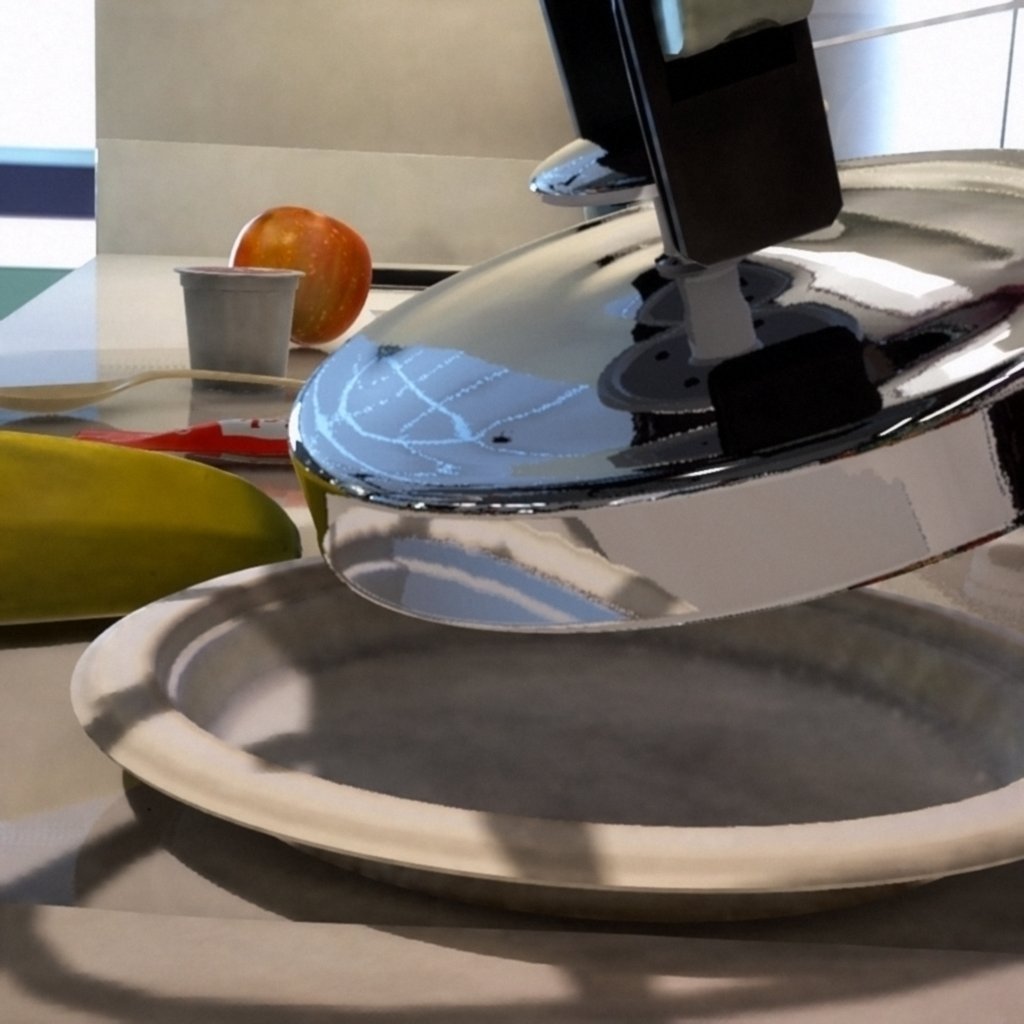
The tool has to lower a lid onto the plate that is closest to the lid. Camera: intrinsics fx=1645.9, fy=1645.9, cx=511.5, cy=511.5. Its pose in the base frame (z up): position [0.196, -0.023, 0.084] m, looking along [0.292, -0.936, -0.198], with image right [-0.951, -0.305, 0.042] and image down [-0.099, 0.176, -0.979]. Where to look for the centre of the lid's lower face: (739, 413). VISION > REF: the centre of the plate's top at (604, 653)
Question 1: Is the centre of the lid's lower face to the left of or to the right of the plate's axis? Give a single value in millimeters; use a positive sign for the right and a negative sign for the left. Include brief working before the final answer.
Leading end at (739, 413), plate at (604, 653)
Gap along the axis ≈ 34.7 mm
Pushed straight on, it lands at (723, 637)
Its miss has a component of 117.8 px to the right
Scale that way ≈ 6.71 px/mm
Offset = 117.8 / 6.71 = 17.6 mm
So: 17.6
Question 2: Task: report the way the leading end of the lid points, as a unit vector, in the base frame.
[-0.23, -0.29, -0.93]
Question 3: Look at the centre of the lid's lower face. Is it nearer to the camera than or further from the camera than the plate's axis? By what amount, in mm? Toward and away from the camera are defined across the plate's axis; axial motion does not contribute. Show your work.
Leading end at (739, 413), plate at (604, 653)
Gap along the axis ≈ 34.7 mm
Pushed straight on, it lands at (723, 637)
Its miss has a component of 23.6 px further from the camera
Scale that way ≈ 1.81 px/mm
Offset = 23.6 / 1.81 = 13.0 mm
So: Further, 13.0 mm
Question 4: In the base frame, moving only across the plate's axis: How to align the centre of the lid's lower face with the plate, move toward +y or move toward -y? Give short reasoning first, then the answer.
Move to the right ≈ -17.6 mm, along [-0.98, -0.20, 0.00]
Move further from the camera ≈ -13.0 mm, along [0.20, -0.98, 0.00]
y: -17.6 × -0.2 + -13.0 × -0.98 = 16.3 mm
So: +y
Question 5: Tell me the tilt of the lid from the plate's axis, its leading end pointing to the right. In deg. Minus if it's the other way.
16
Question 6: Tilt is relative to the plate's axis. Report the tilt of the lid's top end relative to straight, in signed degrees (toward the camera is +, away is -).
+14°
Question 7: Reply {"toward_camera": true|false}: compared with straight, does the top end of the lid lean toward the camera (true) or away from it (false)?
{"toward_camera": true}
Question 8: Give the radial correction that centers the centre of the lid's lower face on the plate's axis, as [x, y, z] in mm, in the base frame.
[14.6, 16.3, 0.0]
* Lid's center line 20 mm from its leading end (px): (710, 287)
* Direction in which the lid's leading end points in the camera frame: [0.27, 0.88, 0.38]
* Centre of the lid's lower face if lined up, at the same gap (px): (617, 418)
